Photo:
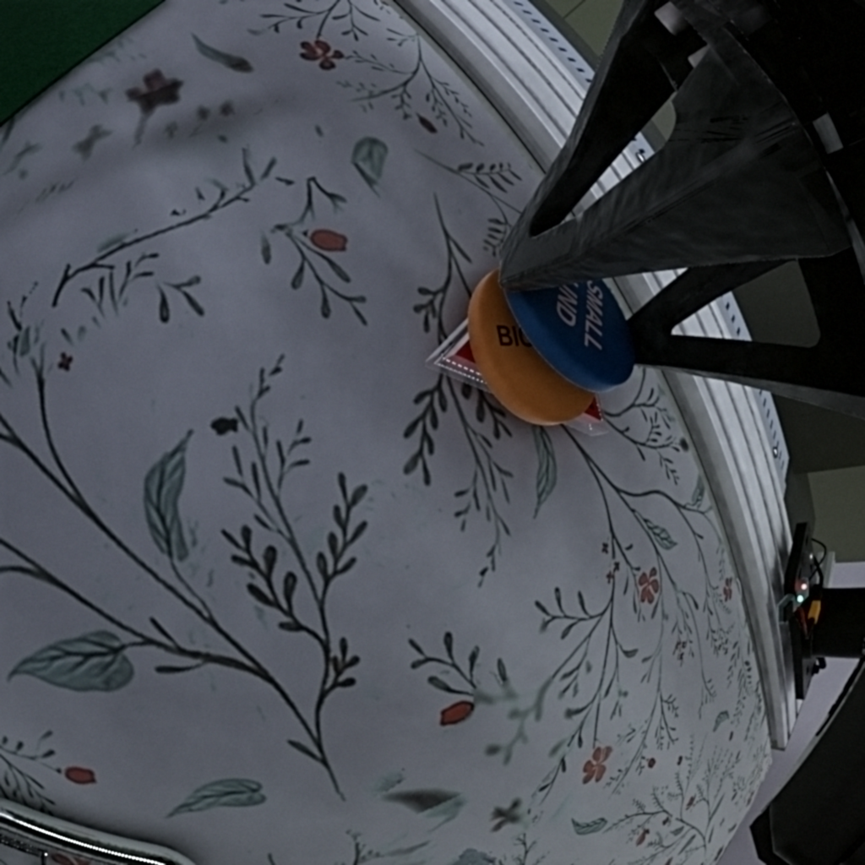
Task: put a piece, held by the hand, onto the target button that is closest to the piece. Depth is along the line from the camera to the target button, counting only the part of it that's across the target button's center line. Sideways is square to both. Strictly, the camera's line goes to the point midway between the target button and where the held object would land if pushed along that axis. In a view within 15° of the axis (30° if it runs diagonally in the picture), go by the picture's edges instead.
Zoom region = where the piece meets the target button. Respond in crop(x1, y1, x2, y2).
crop(400, 130, 700, 430)
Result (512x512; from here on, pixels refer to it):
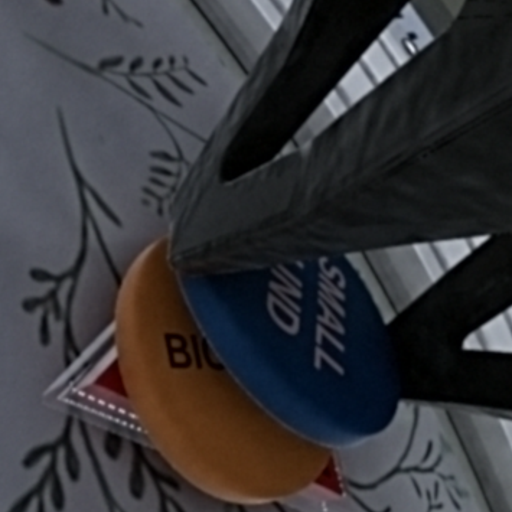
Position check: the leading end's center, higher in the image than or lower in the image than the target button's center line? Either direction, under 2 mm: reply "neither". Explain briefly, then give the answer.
Leading end at [284, 313], target button at [252, 354]
Gap along the axis ≈ 7.2 mm
Pushed straight on, it lands at [253, 327]
Its miss has a component of 24.4 px up in the image
Scale that way ≈ 5.91 px/mm
Offset = 24.4 / 5.91 = 4.1 mm
=> Higher
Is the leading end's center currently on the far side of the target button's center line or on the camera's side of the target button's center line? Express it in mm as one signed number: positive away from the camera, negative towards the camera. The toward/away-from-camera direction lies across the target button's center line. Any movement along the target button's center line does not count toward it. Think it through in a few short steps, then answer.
Leading end at [284, 313], target button at [252, 354]
Gap along the axis ≈ 7.2 mm
Pushed straight on, it lands at [253, 327]
Its miss has a component of 13.0 px away from the camera
Scale that way ≈ 3.7 px/mm
Offset = 13.0 / 3.7 = 3.5 mm
=> 3.5
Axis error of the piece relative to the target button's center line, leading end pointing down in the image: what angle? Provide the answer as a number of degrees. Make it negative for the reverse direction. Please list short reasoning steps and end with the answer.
Leading end at [284, 313]
10 mm back along its center line: [328, 281]
If it were straight, that would be at [329, 292]
The difference has a component of 10.4 px up in the image
At about 6.41 px/mm, that's 10.4 / 6.41 = 1.6 mm
Its back end leans asin(1.6 / 10) = 9° that way, so its leading end points down in the image
=> 9
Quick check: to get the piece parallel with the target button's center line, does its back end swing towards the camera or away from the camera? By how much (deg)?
8° towards
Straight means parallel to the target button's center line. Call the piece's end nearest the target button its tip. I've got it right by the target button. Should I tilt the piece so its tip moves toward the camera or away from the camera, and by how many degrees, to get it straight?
Tip away from the camera, 8°
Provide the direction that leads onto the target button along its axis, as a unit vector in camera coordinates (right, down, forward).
[-0.50, 0.14, 0.85]
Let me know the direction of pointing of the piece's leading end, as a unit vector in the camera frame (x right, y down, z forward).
[-0.53, 0.34, 0.78]
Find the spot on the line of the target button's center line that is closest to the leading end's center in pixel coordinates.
[283, 341]
